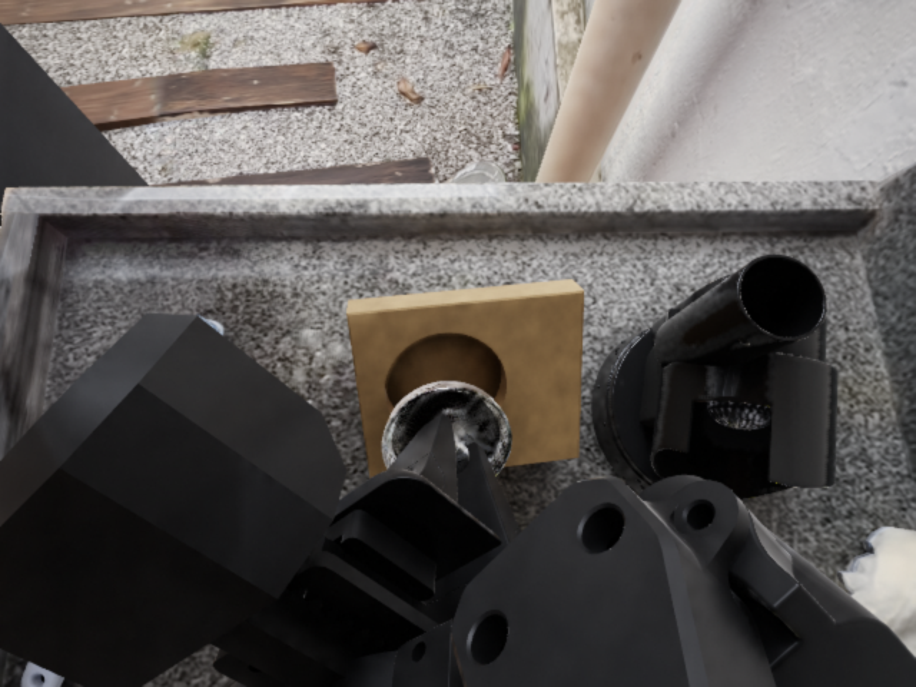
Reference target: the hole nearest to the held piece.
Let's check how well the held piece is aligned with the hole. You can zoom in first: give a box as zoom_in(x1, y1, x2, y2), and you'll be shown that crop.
zoom_in(320, 300, 540, 520)
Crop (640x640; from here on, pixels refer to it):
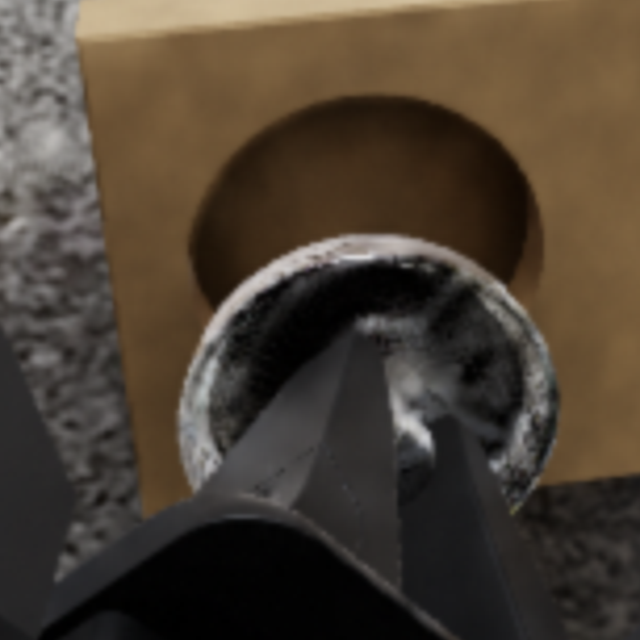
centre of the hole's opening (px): (368, 261)
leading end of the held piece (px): (364, 388)
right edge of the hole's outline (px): (542, 221)
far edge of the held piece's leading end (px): (396, 528)
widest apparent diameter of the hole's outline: 359 px
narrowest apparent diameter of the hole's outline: 316 px
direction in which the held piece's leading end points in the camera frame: [-0.13, -0.39, 0.91]
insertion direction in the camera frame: [-0.13, -0.38, 0.91]
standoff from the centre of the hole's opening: 19 mm
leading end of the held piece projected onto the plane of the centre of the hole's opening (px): (349, 311)
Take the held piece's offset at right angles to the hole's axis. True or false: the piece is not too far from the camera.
False
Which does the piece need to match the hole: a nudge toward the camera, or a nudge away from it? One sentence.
It needs a nudge toward the camera.
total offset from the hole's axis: 8 mm
